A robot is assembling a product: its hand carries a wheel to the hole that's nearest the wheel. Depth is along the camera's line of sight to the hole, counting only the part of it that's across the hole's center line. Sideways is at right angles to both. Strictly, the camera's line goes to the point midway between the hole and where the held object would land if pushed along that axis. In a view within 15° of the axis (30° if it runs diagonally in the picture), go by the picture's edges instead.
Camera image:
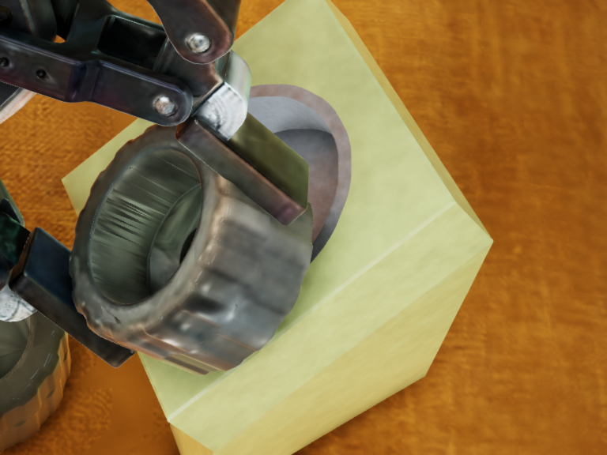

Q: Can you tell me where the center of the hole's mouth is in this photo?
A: (236, 198)

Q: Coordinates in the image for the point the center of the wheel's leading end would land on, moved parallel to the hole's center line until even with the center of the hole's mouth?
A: (247, 279)

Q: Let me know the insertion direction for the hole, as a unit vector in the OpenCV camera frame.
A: [0.50, 0.45, 0.74]

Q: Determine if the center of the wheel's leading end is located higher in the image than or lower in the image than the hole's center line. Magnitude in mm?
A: lower, 14.7 mm

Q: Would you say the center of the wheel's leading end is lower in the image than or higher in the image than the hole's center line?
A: lower

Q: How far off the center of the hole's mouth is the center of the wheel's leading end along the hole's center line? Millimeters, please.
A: 8.7 mm

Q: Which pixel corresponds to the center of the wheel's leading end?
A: (229, 264)

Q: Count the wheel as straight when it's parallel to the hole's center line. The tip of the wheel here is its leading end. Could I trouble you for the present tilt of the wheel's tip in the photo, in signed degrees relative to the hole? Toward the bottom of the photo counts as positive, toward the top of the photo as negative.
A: -11.2°

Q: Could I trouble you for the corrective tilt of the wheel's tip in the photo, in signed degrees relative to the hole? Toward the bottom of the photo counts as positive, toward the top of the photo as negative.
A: +11.2°

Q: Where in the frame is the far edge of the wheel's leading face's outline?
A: (177, 216)

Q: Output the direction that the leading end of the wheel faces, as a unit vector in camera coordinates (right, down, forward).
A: [0.68, 0.34, 0.65]

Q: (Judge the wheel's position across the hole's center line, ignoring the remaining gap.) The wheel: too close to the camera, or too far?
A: Too close

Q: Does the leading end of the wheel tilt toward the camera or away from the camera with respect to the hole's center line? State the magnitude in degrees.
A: toward, 6.2 degrees
